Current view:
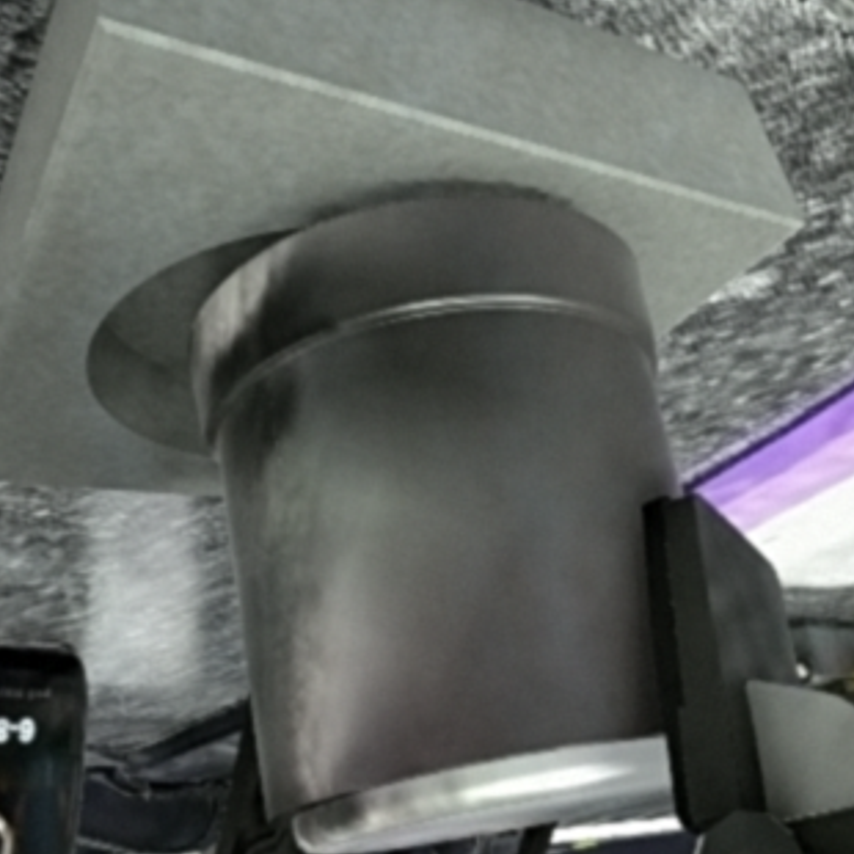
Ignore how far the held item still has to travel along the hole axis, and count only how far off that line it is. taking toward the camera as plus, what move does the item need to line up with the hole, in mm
-10.7 mm
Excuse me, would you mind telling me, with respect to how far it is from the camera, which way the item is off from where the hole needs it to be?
Too near the camera
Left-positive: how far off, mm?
-17.1 mm
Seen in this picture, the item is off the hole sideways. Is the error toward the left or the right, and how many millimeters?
Toward the right, 17.1 mm
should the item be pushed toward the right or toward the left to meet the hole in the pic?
toward the left
